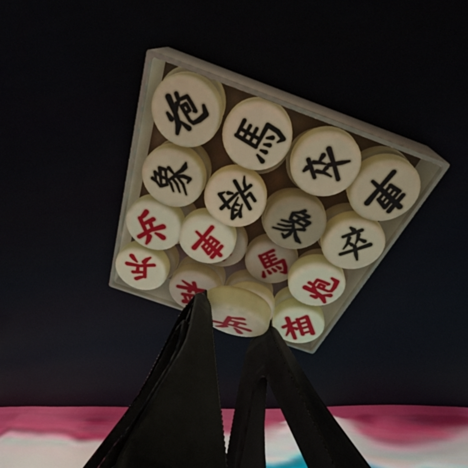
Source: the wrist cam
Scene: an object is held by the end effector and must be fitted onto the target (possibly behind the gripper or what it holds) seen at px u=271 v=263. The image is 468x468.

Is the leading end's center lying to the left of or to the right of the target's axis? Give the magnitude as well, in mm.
12.3 mm left
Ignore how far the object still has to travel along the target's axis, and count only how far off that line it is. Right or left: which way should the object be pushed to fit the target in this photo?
It should be pushed to the right.
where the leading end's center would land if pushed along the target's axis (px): (247, 247)
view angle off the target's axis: 36 degrees
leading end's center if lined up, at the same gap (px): (268, 320)
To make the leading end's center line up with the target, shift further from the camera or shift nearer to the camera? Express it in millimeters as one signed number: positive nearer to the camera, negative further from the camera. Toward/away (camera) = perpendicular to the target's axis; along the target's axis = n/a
-8.2
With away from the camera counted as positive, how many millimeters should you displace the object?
8.2 mm
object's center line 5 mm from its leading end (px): (235, 313)
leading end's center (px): (238, 301)
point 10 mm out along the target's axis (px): (270, 276)
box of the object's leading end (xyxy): [206, 283, 271, 317]
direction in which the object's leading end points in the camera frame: [0.25, -0.77, 0.59]
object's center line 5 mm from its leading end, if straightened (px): (237, 310)
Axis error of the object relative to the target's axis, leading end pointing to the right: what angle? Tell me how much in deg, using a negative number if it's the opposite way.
7
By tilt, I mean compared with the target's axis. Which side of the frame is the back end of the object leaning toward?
Left
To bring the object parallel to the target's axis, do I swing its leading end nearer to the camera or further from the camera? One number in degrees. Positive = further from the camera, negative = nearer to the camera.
21
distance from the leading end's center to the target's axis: 14.8 mm
